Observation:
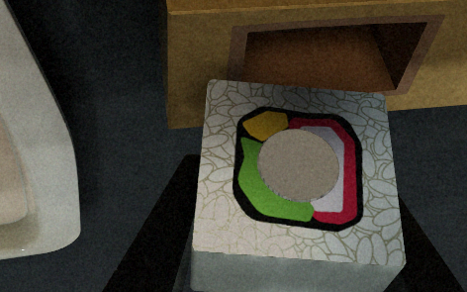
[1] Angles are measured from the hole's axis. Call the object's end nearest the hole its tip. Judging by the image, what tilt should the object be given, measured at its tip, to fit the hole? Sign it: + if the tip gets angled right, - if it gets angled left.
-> -12°
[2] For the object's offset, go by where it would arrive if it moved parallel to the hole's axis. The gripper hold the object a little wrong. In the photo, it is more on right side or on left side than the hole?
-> Left side
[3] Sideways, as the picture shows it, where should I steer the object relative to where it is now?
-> Further right
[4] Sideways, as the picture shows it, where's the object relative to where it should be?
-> Too far left
